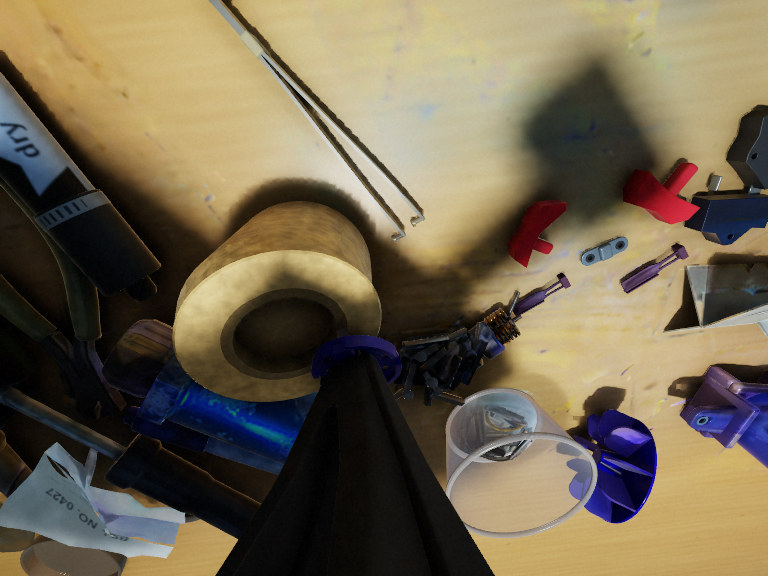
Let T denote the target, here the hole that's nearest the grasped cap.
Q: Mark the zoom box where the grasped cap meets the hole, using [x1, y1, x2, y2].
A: [170, 170, 490, 490]
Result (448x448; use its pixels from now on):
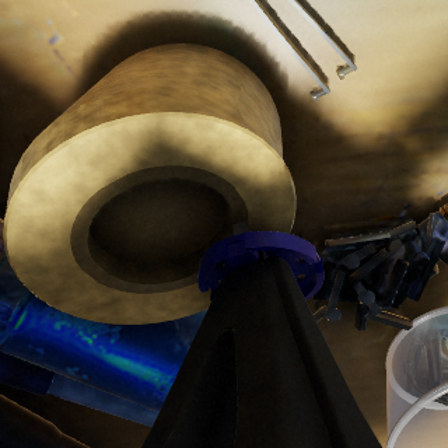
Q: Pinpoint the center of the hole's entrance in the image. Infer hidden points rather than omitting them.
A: [164, 235]
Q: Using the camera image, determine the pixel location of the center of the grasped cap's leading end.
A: [260, 248]
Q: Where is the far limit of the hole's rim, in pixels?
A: [181, 279]
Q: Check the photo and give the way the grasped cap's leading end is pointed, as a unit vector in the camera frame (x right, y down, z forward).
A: [-0.07, -0.72, 0.69]
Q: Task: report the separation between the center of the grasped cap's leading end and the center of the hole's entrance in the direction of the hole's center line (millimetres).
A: 1.6 mm
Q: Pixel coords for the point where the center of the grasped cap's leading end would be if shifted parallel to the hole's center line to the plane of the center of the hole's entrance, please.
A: [258, 243]
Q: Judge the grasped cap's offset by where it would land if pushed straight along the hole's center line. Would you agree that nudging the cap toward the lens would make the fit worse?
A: No
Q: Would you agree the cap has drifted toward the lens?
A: No
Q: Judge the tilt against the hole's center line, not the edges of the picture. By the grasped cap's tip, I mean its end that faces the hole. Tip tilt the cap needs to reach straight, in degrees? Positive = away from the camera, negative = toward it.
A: +7.2°
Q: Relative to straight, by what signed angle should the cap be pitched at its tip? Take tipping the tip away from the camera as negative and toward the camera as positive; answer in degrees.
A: -7.2°
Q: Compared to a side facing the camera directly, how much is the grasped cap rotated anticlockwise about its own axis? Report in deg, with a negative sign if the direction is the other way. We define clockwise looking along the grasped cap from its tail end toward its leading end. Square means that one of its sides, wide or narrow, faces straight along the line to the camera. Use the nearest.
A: 22.4
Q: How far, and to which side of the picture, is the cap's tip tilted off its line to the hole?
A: 15.4° to the right
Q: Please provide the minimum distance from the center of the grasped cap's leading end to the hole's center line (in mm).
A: 22.0 mm
